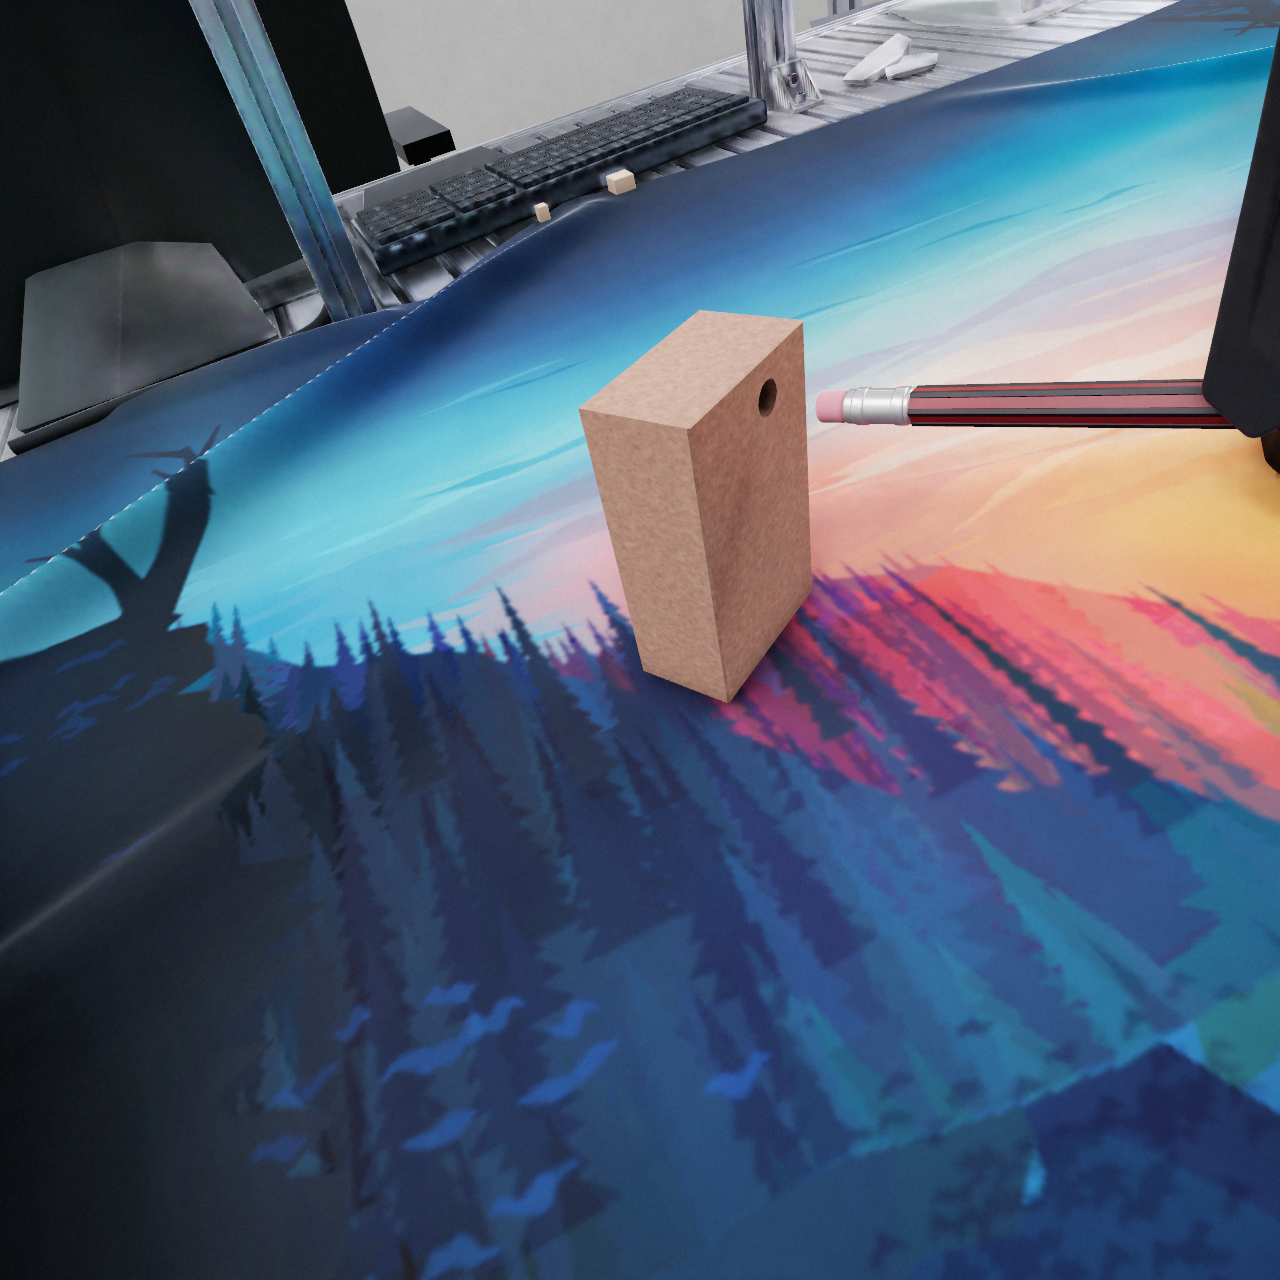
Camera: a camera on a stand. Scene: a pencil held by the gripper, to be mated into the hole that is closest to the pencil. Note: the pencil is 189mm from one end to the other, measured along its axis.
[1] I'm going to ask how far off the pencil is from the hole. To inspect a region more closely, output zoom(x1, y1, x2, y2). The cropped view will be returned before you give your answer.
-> zoom(690, 210, 980, 500)
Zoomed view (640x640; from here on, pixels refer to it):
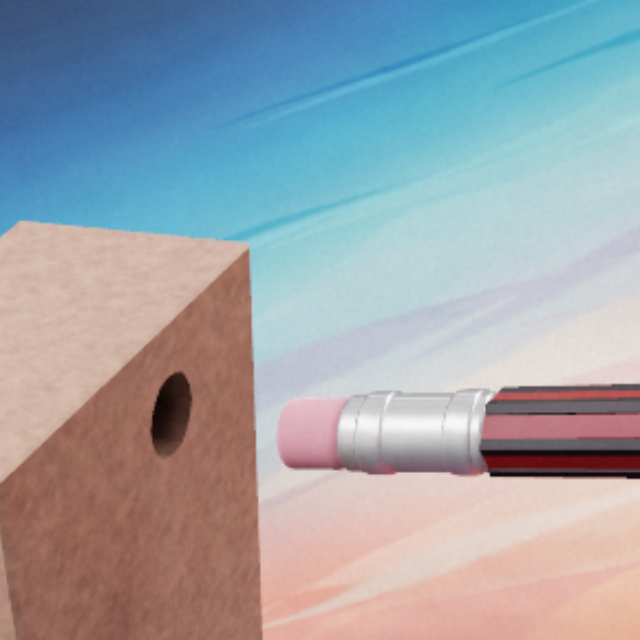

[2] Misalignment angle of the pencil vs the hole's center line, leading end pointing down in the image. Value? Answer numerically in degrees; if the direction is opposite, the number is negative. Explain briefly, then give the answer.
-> Leading end at (289, 433)
30 mm back along its center line: (579, 431)
If it were straight, that would be at (578, 478)
The difference has a component of 46.4 px up in the image
At about 11.16 px/mm, that's 46.4 / 11.16 = 4.2 mm
Its back end leans asin(4.2 / 30) = 8° that way, so its leading end points down in the image
Final answer: +8

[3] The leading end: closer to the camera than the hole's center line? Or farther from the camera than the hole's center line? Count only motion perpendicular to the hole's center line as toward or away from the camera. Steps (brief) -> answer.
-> Leading end at (289, 433), hole at (171, 415)
Gap along the axis ≈ 15.4 mm
Pushed straight in, it lands at (158, 413)
Its miss has a component of 12.8 px closer to the camera
Scale that way ≈ 4.08 px/mm
Offset = 12.8 / 4.08 = 3.1 mm
Final answer: Closer

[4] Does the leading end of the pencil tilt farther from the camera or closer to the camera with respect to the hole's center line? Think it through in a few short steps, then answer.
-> If it were straight, the pencil would be seen about 67° from end-on
It's seen about 63° from end-on
Its back end leans 67 - 63 = 4° closer to the camera, so its leading end points farther from the camera
Final answer: Farther

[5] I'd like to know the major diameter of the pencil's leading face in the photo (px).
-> 71 px

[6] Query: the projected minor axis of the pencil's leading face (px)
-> 32 px

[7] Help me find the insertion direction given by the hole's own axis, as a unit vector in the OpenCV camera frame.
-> [-0.81, -0.29, 0.51]
